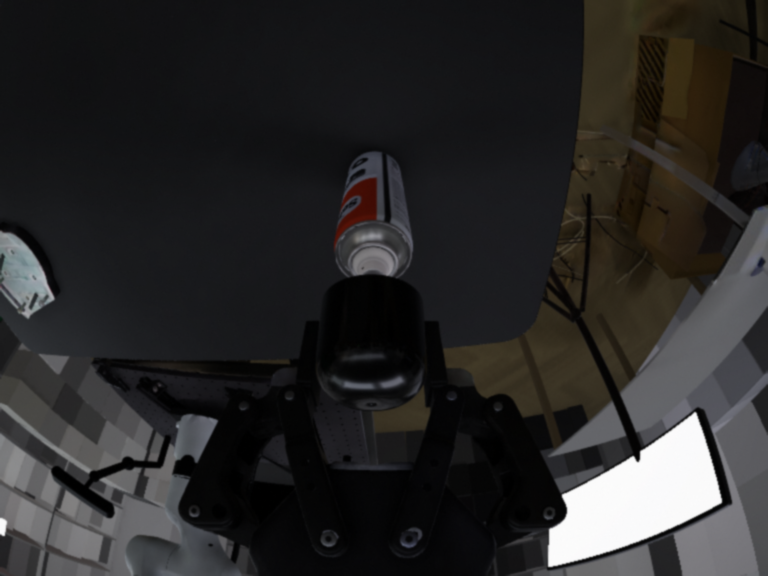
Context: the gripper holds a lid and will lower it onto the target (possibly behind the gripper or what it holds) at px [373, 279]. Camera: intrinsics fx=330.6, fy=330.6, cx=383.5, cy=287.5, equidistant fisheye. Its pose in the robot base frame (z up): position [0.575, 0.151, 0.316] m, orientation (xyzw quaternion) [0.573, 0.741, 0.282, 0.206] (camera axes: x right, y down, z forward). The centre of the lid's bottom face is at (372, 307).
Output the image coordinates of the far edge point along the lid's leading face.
(372, 333)
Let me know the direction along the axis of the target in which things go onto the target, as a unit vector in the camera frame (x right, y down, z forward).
[-0.02, -0.65, 0.76]
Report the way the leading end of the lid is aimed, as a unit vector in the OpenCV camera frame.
[-0.01, -0.78, 0.62]
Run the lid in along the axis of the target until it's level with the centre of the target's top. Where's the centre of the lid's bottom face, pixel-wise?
(372, 274)
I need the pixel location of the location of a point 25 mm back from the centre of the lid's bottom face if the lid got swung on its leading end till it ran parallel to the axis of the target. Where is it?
(371, 344)
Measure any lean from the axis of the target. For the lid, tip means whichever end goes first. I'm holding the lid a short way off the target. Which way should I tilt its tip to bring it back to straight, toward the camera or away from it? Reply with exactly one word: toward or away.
away
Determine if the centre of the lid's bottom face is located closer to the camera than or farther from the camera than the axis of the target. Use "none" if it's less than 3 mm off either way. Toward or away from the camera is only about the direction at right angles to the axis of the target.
closer
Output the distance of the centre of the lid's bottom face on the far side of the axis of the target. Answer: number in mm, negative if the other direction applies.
-4
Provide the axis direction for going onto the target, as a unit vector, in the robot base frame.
[0.00, 0.00, -1.00]
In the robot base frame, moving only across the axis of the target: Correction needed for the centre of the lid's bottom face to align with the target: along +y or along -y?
+y
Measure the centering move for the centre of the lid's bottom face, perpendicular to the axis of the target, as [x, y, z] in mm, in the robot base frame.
[3.6, 1.1, 0.0]
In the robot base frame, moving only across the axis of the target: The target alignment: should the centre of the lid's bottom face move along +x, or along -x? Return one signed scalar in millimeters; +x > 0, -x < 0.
4
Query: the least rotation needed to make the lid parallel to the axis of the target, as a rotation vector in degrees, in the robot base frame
[2, -10, 0]
